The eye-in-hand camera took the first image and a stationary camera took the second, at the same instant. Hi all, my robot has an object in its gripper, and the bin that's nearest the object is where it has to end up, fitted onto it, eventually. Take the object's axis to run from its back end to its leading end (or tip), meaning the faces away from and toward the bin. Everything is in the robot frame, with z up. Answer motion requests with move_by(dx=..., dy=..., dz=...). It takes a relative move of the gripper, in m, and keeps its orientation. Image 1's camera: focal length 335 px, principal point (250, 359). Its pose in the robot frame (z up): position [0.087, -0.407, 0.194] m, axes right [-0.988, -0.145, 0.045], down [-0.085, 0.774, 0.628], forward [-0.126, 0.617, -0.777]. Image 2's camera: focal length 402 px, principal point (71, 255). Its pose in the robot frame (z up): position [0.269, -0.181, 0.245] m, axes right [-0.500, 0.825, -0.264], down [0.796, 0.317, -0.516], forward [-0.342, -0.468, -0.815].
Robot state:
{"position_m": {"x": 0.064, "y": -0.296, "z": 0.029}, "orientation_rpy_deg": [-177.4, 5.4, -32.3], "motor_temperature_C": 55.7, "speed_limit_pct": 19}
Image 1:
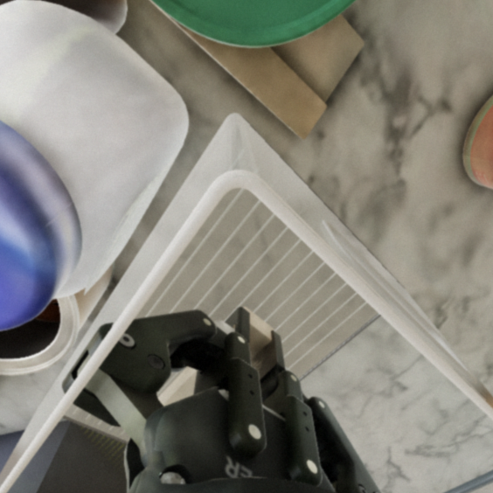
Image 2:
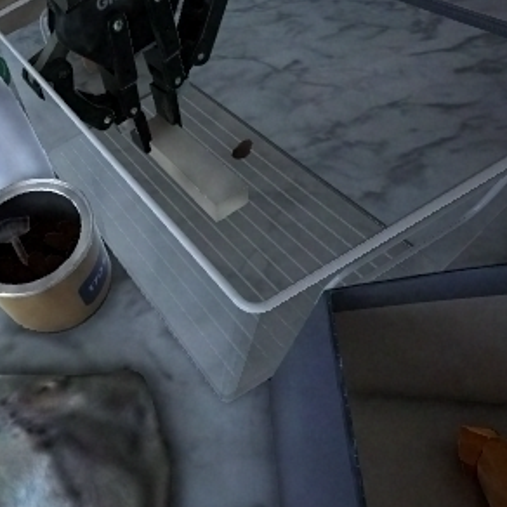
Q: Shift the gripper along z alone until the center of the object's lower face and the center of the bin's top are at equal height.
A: move_by(dx=0.000, dy=0.000, dz=-0.019)

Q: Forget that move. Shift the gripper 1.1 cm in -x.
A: move_by(dx=-0.011, dy=0.000, dz=0.000)
